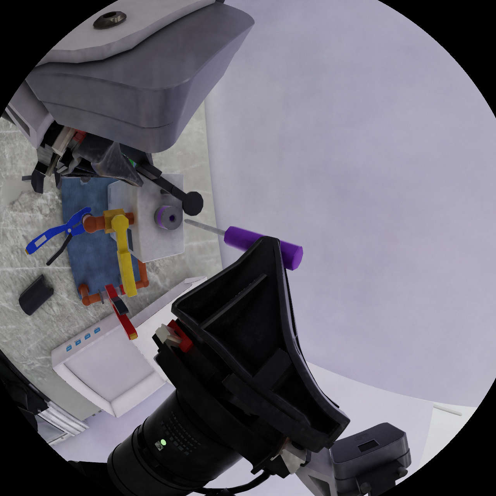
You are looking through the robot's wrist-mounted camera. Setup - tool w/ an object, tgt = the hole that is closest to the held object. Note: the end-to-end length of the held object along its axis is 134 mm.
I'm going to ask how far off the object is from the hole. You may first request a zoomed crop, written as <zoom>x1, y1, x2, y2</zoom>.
<zoom>130, 160, 230, 260</zoom>
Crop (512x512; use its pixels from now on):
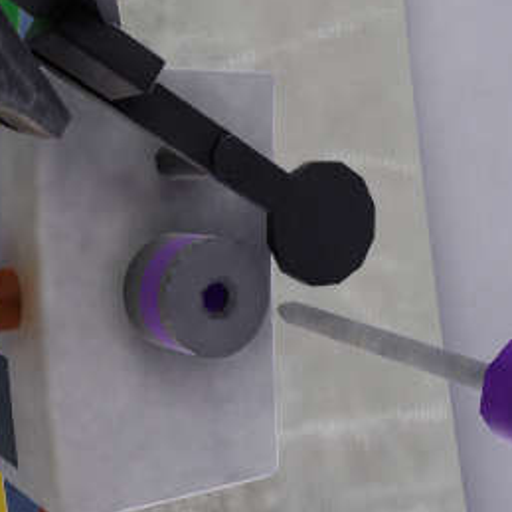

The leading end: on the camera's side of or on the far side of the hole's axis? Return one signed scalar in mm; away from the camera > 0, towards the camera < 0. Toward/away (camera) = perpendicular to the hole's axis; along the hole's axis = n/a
5.8

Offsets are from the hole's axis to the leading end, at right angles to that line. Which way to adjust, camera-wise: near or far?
Near.

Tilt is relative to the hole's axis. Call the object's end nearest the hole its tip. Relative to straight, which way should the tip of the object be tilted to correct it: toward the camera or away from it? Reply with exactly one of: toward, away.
away

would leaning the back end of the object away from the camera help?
no

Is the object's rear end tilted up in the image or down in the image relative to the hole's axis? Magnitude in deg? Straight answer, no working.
4° down
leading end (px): x=282, y=309
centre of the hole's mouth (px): x=219, y=298
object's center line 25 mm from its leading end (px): x=350, y=332
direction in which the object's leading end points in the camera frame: [-0.78, -0.28, 0.56]
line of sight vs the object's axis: 36°
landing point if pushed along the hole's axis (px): x=239, y=301
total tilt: 5°
